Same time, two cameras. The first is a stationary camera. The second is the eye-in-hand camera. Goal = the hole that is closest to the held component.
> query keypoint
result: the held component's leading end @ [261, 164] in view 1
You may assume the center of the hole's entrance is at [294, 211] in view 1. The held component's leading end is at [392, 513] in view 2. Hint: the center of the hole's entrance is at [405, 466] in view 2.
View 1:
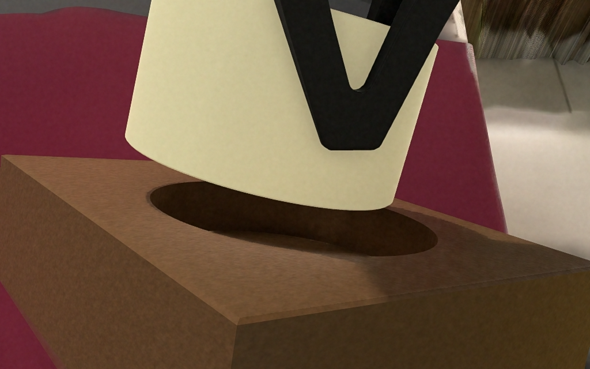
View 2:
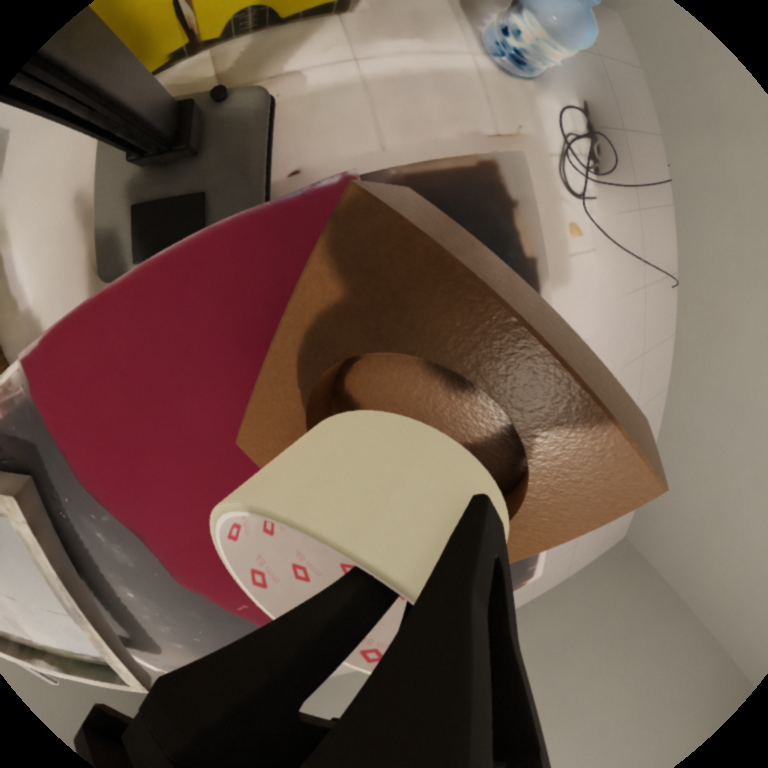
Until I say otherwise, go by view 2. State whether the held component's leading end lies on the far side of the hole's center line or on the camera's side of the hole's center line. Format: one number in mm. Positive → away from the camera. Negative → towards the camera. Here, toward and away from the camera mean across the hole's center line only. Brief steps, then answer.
View 2: leading end at [392, 513], hole at [405, 466]
View 1: leading end at [261, 164], hole at [294, 211]
Let g be the gap along the axis, d the offset away from view 2's camera, and s the offset to the right in view 2
s ≈ 5.1 mm
In view 2 it looks 17.5 mm out along the axis: 0.75 g + 0.66 d - 0.02 s = 17.5
In view 1 it looks -12.6 mm across the axis (right is positive): -0.83 d - 0.56 s = -12.6
Solving: g = 13.1 mm, d = 11.7 mm
Final answer: 11.7
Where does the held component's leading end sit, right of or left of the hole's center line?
Right
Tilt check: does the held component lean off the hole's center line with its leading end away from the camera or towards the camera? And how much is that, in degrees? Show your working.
If it were straight, the held component would be seen about 57° from end-on
It's seen about 50° from end-on
Its back end leans 57 - 50 = 7° towards the camera, so its leading end points away from the camera
Final answer: 7 degrees away
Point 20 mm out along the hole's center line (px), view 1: [304, 149]
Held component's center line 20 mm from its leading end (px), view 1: [277, 102]
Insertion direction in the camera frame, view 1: [-0.15, 0.98, 0.16]
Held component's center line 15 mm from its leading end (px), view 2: [374, 541]
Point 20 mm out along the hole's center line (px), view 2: [380, 504]
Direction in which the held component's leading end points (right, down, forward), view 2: [0.42, -0.36, 0.83]
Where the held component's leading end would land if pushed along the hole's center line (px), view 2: [406, 489]
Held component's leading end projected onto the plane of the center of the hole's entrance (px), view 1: [256, 204]
